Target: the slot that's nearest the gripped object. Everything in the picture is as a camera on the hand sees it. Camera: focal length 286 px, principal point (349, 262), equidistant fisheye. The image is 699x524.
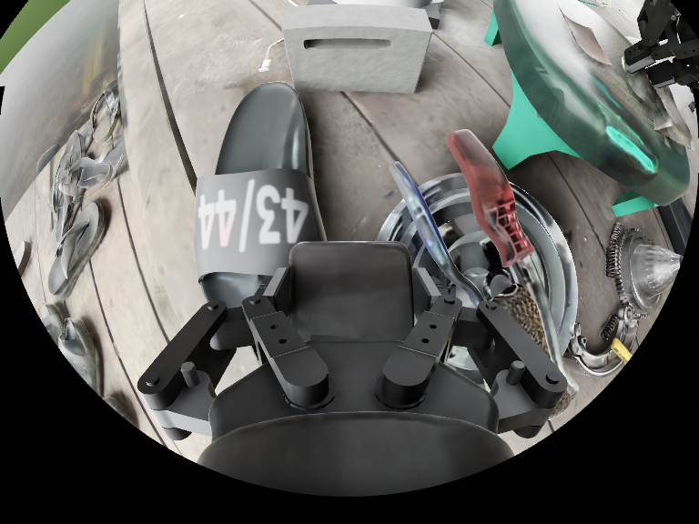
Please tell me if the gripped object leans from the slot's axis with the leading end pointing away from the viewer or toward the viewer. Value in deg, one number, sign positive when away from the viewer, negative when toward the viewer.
7

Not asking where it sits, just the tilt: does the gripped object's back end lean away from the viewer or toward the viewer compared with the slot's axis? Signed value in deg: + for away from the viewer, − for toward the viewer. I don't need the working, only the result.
-7

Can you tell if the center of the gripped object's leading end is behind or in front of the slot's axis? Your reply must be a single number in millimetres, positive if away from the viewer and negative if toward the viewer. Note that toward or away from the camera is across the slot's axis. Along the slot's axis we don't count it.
7

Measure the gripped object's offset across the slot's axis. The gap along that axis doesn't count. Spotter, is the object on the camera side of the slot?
No

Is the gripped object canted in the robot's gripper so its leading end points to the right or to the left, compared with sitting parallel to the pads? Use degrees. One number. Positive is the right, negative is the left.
0
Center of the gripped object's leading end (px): (349, 241)
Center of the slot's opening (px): (348, 43)
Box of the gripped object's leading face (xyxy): [296, 239, 402, 244]
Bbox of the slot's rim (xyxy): [304, 38, 393, 49]
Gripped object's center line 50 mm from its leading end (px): (350, 327)
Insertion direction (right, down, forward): [-0.01, -0.99, 0.16]
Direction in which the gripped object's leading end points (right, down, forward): [-0.01, -0.96, 0.28]
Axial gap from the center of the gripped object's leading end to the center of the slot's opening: 172 mm
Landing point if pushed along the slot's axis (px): (348, 49)
